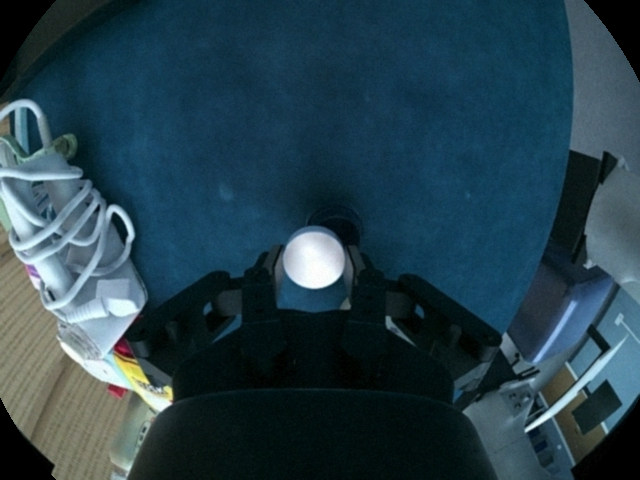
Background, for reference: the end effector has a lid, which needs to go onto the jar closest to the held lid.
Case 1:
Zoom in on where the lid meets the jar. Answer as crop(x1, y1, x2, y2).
crop(250, 130, 420, 300)
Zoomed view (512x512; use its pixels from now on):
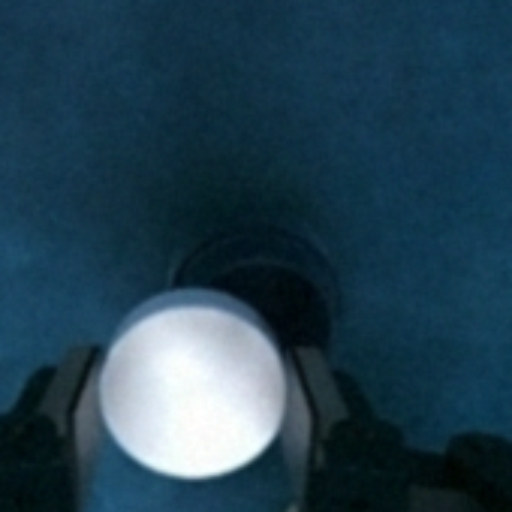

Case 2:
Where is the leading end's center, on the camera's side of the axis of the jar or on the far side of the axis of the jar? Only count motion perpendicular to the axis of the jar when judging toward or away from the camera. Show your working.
Leading end at (193, 374), jar at (259, 331)
Gap along the axis ≈ 3.6 mm
Pushed straight on, it lands at (193, 366)
Its miss has a component of 29.3 px away from the camera
Scale that way ≈ 3.89 px/mm
Offset = 29.3 / 3.89 = 7.5 mm
Answer: Far side

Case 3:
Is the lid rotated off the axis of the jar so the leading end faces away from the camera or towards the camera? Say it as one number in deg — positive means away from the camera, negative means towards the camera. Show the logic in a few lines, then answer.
If it were straight, the lid would be seen about 31° from end-on
It's seen about 22° from end-on
Its tail end leans 31 - 22 = 9° towards the camera, so its leading end points away from the camera
Answer: 9

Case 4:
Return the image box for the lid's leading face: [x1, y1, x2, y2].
[104, 288, 283, 453]

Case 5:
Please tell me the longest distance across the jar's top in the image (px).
162

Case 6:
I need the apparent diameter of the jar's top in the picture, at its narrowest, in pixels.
142

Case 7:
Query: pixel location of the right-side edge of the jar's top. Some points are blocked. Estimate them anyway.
(339, 325)

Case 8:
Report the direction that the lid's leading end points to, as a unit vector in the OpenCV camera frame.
[-0.01, -0.33, 0.94]
